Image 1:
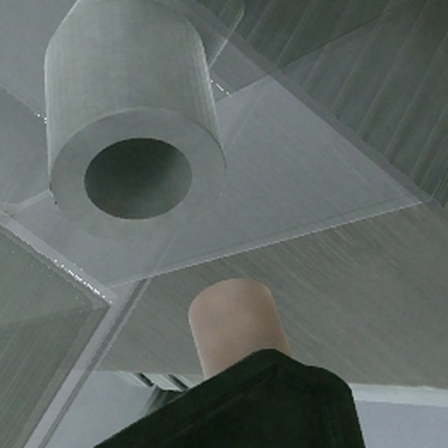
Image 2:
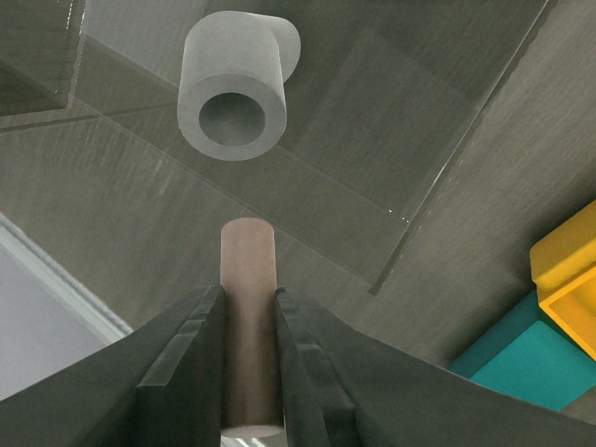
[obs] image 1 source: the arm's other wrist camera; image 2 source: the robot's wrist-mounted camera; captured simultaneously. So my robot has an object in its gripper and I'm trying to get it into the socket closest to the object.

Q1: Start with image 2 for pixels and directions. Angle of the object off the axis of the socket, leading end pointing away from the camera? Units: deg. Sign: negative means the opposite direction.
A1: -6
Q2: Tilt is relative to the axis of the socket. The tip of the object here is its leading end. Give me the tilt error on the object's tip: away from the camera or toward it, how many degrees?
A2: Toward the camera, 6°
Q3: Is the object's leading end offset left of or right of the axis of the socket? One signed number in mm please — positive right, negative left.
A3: 3.2
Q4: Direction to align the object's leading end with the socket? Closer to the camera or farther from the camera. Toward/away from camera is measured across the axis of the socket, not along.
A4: Closer
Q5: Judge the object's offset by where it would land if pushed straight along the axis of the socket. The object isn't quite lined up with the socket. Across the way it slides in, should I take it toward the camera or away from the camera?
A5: toward
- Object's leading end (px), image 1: (230, 307)
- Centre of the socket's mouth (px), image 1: (138, 179)
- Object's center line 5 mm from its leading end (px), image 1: (238, 334)
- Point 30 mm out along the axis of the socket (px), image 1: (154, 319)
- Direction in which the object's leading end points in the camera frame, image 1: [-0.19, -0.72, 0.67]
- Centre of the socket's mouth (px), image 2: (232, 120)
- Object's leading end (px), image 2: (247, 232)
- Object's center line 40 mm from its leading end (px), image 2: (251, 409)
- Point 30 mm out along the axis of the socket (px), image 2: (232, 207)
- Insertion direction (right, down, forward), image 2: [-0.09, -0.76, 0.64]
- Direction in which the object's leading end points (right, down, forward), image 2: [-0.07, -0.83, 0.56]
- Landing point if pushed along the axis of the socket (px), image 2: (245, 151)
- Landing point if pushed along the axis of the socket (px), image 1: (207, 176)
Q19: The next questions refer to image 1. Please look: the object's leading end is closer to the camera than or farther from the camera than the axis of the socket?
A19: Farther
